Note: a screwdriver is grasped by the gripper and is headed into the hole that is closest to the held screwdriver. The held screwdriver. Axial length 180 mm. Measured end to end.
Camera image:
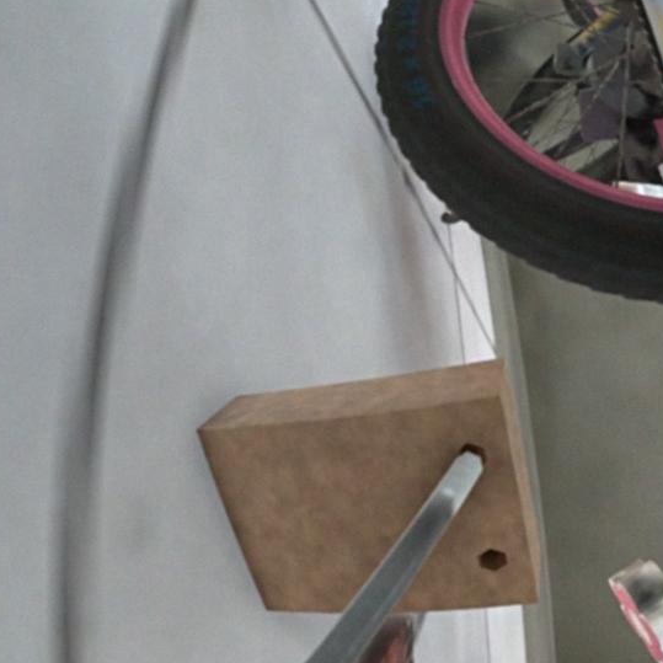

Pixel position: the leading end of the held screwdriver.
[470, 463]
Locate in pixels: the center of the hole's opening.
[470, 457]
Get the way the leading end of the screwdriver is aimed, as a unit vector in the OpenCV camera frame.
[0.42, -0.17, 0.89]
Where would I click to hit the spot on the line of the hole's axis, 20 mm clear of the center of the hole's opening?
[459, 502]
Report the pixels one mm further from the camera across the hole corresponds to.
3.7
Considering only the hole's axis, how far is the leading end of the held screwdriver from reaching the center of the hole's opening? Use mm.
3 mm
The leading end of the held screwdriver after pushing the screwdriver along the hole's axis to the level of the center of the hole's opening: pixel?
[471, 457]
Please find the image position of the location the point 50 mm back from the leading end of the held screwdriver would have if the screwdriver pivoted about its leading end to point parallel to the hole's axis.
[435, 610]
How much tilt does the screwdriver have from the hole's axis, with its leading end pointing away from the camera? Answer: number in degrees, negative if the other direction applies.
-4
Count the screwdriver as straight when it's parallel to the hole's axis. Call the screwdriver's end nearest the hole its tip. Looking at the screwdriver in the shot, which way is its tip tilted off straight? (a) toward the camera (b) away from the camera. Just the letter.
a
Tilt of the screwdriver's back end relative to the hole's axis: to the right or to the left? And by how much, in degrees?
Left, 11°
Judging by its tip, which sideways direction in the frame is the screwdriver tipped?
Right
